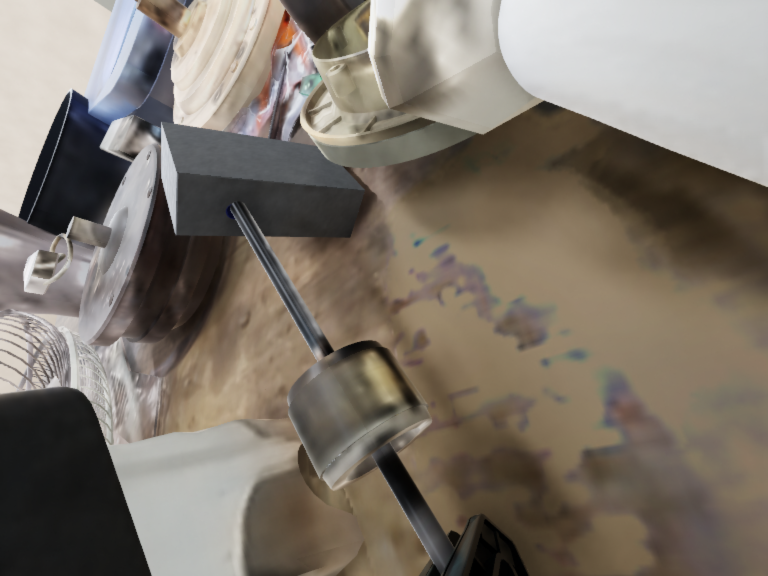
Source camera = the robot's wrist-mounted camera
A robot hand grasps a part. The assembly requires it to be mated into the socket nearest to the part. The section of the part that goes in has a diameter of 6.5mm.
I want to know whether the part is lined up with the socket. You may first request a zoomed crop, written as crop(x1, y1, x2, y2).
crop(190, 160, 300, 270)
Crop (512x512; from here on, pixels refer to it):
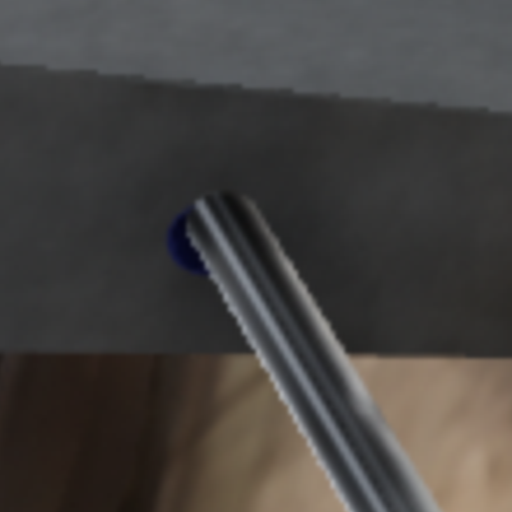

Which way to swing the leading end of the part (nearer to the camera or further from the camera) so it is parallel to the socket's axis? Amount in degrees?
10.5° further

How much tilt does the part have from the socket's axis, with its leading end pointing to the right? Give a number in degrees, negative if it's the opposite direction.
-3.9

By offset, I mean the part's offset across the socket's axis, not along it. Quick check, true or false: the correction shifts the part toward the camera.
False
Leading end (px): (218, 213)
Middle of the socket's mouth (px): (210, 239)
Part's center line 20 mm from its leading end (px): (298, 350)
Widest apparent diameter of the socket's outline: 79 px
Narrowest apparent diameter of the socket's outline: 66 px
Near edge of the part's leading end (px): (206, 187)
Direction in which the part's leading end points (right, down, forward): [-0.54, -0.71, 0.46]
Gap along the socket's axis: 8 mm
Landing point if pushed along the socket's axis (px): (199, 173)
